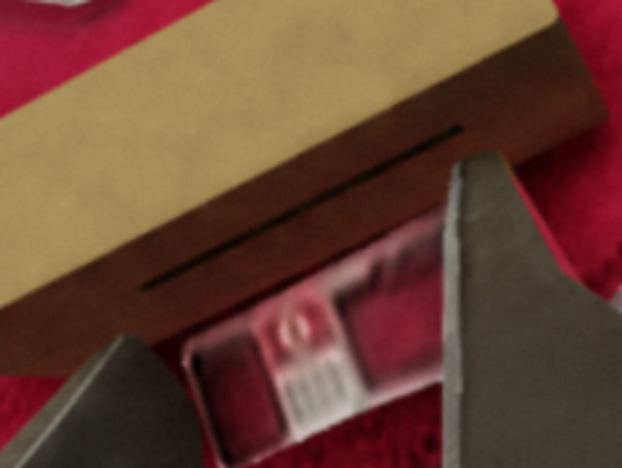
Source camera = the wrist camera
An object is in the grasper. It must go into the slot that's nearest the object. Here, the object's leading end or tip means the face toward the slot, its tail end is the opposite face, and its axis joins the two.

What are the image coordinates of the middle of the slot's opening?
(295, 211)
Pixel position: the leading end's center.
(317, 266)
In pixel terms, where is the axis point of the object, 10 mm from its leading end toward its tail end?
(354, 355)
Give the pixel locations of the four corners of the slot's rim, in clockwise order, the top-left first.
(130, 290), (459, 123), (466, 130), (144, 292)
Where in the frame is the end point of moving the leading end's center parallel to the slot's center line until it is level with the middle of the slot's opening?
(299, 210)
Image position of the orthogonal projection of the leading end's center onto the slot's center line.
(314, 267)
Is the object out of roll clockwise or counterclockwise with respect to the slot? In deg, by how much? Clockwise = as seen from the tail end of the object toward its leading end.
11° counterclockwise
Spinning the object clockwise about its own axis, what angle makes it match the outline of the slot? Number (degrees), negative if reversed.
11
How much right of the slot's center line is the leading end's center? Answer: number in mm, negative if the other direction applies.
0.4
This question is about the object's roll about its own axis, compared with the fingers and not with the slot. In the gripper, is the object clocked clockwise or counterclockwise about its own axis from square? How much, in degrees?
10° counterclockwise
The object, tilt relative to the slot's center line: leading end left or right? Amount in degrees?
4° left
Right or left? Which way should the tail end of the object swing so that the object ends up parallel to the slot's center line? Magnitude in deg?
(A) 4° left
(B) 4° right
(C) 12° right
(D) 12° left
A
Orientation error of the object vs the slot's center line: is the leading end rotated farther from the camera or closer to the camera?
closer
